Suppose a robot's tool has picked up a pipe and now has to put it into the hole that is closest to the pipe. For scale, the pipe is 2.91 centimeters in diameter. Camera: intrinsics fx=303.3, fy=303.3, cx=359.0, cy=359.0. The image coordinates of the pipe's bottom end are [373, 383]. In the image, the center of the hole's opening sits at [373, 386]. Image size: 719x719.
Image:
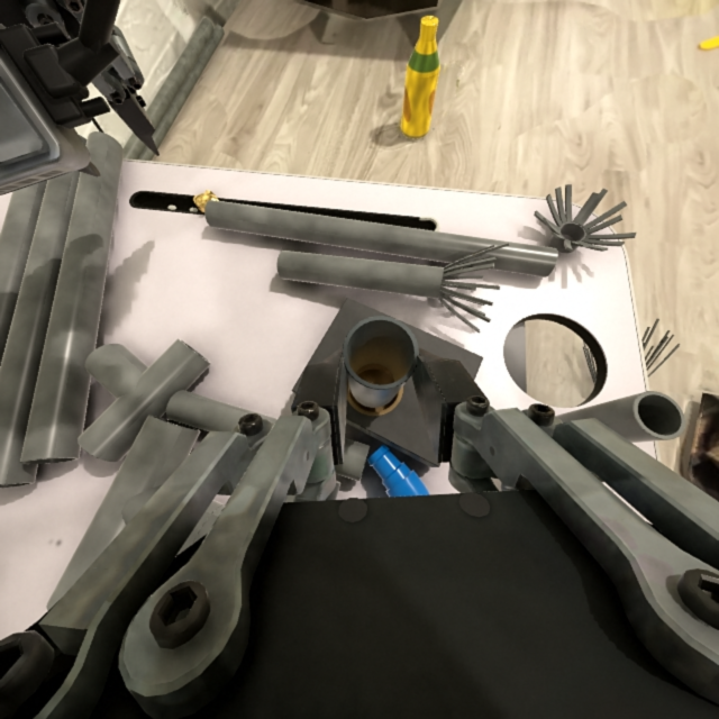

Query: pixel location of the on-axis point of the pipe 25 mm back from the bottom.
[375, 375]

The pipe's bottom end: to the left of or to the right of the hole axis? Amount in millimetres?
0 mm

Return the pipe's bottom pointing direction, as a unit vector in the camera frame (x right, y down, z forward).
[0.01, 0.24, 0.97]

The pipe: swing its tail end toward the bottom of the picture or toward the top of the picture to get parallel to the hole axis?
Up

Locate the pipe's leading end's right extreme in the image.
[397, 383]

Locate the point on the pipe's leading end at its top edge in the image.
[373, 360]

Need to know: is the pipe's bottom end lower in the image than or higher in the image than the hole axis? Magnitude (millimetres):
0 mm

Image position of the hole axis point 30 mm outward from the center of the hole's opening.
[374, 372]

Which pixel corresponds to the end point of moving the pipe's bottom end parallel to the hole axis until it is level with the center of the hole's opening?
[373, 386]
